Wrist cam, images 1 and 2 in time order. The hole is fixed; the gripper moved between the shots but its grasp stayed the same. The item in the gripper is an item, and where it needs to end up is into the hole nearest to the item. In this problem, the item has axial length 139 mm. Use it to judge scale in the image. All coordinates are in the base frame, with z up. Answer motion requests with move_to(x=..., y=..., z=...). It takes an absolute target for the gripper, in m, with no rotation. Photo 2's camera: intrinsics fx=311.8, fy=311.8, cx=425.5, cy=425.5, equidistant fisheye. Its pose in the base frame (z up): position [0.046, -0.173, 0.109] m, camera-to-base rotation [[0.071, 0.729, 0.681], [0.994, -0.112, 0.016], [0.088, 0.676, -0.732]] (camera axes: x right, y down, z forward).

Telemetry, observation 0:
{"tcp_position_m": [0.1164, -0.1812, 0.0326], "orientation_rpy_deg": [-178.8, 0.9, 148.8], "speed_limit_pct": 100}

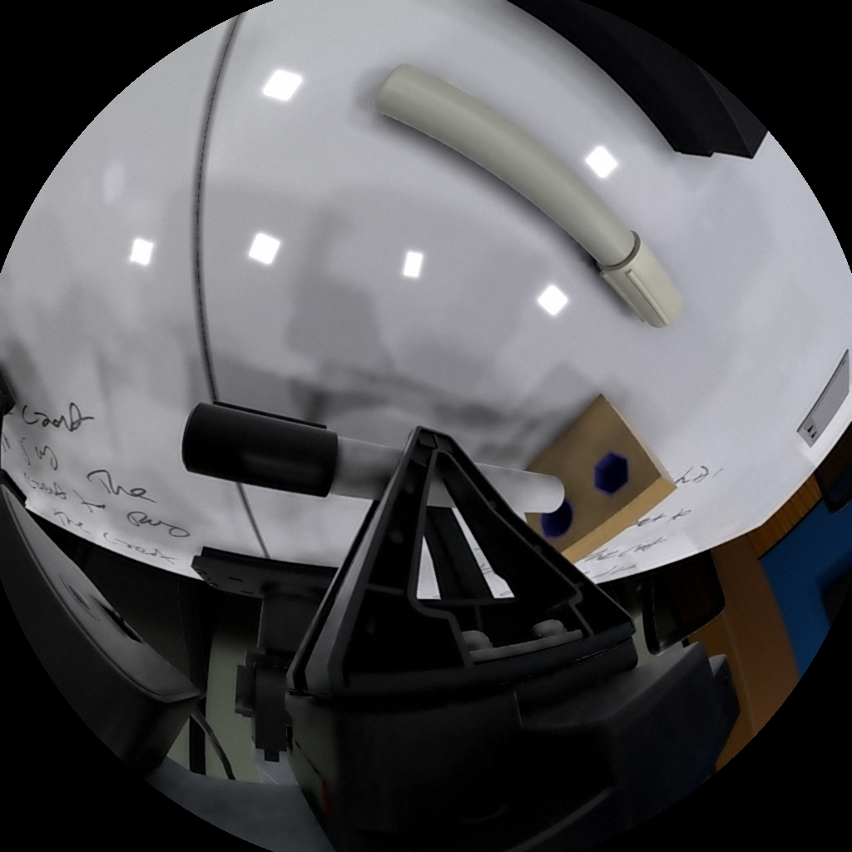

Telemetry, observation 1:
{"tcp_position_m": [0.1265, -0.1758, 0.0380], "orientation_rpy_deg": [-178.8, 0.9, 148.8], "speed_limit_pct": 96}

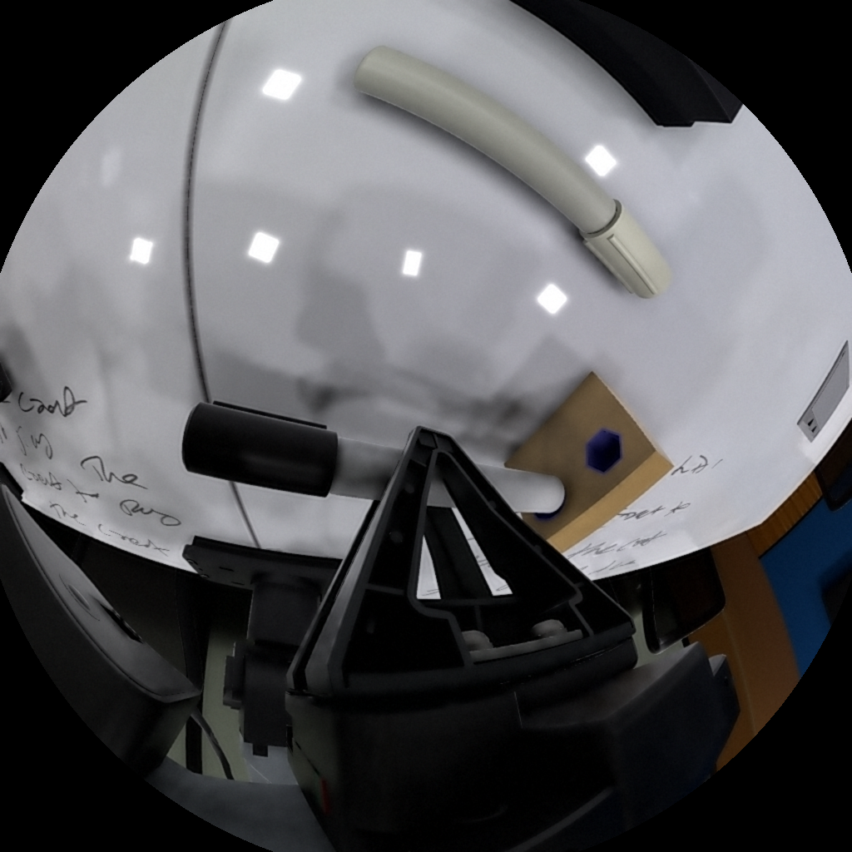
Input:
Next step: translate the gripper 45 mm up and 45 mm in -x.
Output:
move_to(x=0.0815, y=-0.1758, z=0.0830)

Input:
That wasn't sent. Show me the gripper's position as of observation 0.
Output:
[0.1164, -0.1812, 0.0326]

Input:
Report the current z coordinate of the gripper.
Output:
0.0380 m
